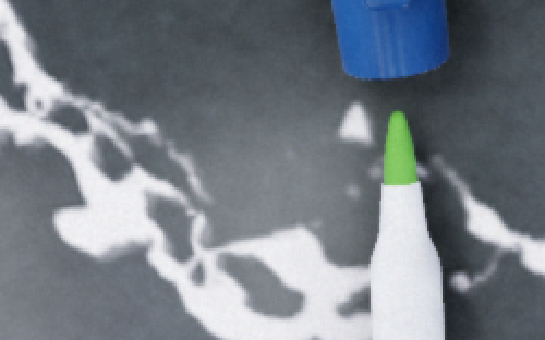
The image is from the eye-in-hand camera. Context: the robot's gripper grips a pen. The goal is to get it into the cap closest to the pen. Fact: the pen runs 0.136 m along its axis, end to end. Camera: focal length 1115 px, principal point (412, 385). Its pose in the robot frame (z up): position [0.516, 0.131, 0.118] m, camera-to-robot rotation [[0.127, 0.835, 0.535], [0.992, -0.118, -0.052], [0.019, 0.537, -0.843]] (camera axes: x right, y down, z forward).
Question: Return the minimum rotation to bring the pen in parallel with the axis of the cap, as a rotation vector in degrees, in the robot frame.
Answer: [0, 10, 5]
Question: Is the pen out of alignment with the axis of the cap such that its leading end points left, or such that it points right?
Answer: Right
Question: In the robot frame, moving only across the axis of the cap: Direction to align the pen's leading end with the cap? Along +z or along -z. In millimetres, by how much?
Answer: +z, 3.5 mm
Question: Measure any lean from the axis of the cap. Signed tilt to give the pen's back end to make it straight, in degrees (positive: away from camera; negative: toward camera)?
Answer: +10°
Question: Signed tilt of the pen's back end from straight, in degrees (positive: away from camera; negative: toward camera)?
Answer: -10°
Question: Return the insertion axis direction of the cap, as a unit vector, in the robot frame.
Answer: [-1.00, 0.00, 0.00]
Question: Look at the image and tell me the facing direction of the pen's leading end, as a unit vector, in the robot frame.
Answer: [-0.98, 0.08, -0.18]
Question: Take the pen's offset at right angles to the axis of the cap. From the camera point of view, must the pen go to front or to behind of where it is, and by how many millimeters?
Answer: To front, 3.5 mm
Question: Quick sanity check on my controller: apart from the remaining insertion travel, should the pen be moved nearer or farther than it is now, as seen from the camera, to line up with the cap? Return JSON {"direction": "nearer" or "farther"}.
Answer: {"direction": "nearer"}
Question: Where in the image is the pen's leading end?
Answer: (397, 110)
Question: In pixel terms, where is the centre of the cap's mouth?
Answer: (396, 62)
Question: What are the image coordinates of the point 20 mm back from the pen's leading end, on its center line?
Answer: (406, 291)
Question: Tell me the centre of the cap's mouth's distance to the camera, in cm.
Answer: 11.7 cm
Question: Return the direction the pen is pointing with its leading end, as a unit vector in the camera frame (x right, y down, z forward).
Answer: [-0.05, -0.92, -0.38]
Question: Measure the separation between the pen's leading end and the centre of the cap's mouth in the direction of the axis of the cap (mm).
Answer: 6.2 mm
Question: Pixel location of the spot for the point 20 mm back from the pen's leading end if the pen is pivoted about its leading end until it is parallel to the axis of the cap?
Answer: (420, 277)
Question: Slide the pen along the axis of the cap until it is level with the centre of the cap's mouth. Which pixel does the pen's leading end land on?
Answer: (389, 52)
